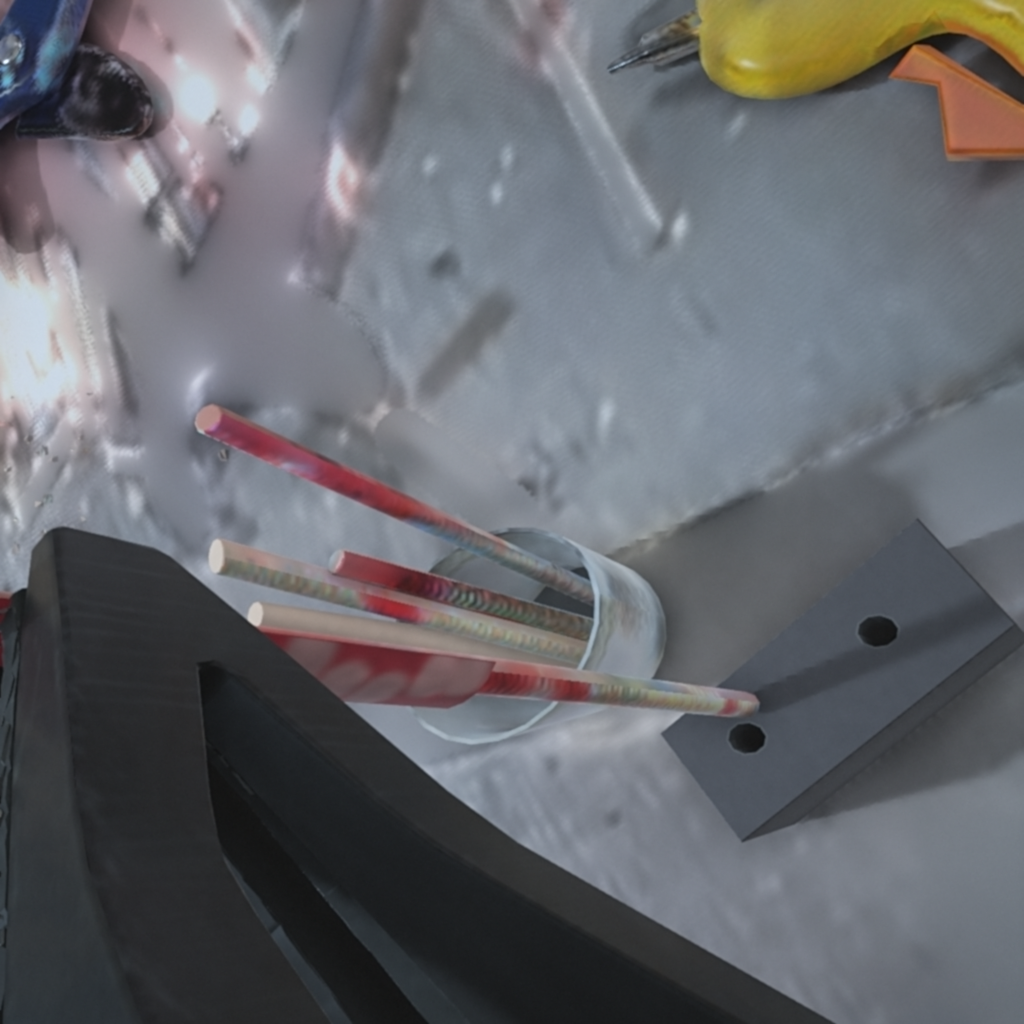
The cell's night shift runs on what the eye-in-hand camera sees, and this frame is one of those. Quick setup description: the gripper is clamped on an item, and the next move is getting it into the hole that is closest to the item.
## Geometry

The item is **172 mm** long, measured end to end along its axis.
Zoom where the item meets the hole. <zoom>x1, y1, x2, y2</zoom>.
<zoom>690, 610, 830, 750</zoom>
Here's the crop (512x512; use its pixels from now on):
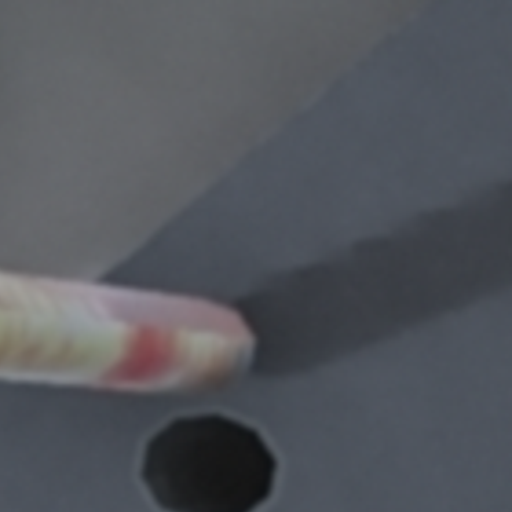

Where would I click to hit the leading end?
[202, 347]

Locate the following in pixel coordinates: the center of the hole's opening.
[208, 469]

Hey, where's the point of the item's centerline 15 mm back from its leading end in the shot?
[78, 334]

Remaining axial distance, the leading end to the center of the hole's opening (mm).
Can't tell exactly when looking along the axis: probably 0 to 12 mm. A side view would settle it.

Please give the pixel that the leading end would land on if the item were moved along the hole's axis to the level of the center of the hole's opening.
[217, 348]

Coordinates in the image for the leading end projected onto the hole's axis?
[193, 469]

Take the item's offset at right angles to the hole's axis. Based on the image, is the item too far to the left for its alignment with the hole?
No

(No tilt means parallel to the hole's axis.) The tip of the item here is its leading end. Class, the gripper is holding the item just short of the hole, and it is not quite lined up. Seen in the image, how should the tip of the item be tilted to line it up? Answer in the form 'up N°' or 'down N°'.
up 1.7°

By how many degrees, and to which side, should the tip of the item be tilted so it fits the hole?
6.7° to the left

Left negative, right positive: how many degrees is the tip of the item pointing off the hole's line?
6.7°

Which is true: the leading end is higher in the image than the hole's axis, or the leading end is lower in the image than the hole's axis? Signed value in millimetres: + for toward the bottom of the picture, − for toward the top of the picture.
-5.7

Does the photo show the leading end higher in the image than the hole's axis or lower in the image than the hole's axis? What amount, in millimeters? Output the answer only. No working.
Higher, 5.7 mm
